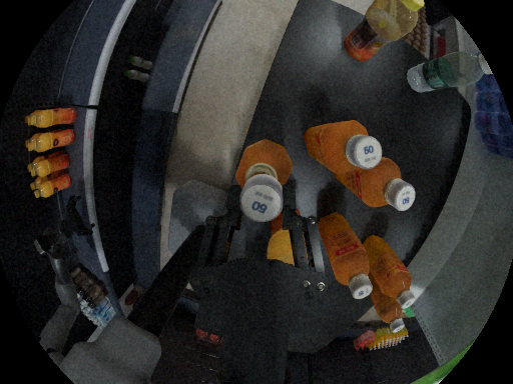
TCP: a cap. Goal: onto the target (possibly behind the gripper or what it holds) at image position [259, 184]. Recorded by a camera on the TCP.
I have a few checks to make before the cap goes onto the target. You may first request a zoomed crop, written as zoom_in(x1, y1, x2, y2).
zoom_in(210, 130, 320, 240)
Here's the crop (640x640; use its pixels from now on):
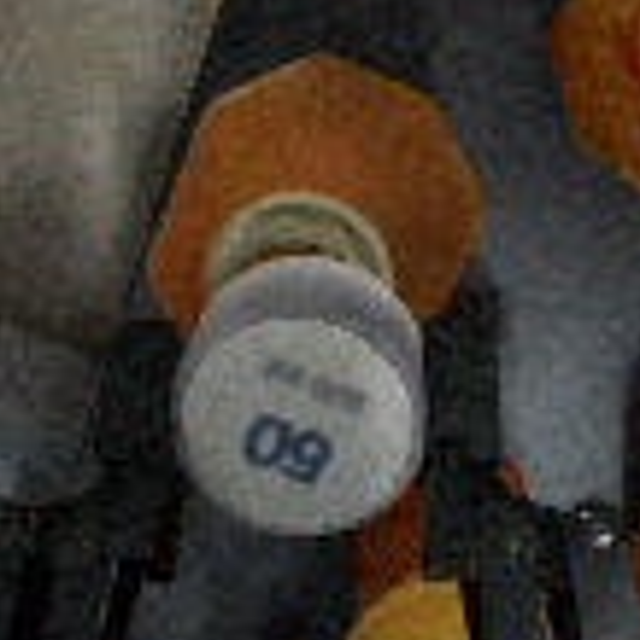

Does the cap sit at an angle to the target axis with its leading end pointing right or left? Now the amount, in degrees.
1° left

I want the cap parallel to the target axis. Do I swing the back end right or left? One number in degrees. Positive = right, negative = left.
-1

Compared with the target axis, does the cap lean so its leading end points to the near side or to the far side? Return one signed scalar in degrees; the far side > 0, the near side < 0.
-1

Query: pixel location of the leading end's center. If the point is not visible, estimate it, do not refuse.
[306, 368]

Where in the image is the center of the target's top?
[288, 315]

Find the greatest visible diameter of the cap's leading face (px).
234

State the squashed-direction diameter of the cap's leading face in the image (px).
216

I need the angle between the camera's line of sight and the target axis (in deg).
17

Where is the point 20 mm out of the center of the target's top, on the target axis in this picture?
[275, 354]

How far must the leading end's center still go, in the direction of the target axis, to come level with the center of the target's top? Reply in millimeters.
Can't tell exactly at this size: roughly 7 to 25 mm. A closer look would help.

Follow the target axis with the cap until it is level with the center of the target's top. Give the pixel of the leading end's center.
[317, 322]

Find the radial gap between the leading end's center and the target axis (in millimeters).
5

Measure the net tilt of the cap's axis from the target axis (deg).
2
